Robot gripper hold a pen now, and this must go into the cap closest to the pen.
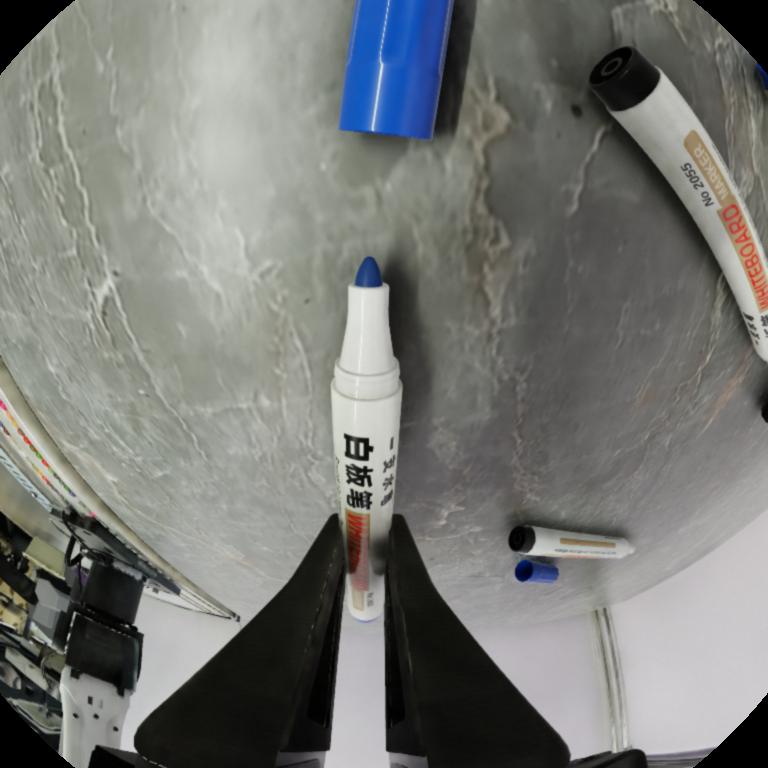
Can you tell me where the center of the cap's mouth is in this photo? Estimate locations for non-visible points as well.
(385, 134)
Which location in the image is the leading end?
(369, 256)
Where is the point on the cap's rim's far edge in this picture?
(385, 134)
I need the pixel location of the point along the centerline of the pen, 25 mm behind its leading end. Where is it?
(366, 388)
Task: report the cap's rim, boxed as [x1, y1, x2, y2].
[344, 130, 425, 139]
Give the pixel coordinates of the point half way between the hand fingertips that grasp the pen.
(366, 530)
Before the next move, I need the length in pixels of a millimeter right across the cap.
6.7
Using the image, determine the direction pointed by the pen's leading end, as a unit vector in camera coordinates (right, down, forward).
[0.04, -0.87, -0.48]
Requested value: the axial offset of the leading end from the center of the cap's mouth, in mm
20.3 mm
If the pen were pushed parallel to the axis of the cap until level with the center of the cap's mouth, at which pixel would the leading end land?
(384, 133)
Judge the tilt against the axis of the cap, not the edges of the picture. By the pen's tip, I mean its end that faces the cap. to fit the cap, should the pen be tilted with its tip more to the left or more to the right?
right
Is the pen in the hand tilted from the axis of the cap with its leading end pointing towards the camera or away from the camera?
Away
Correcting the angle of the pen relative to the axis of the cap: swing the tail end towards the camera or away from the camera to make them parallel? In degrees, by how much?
Away, 13°
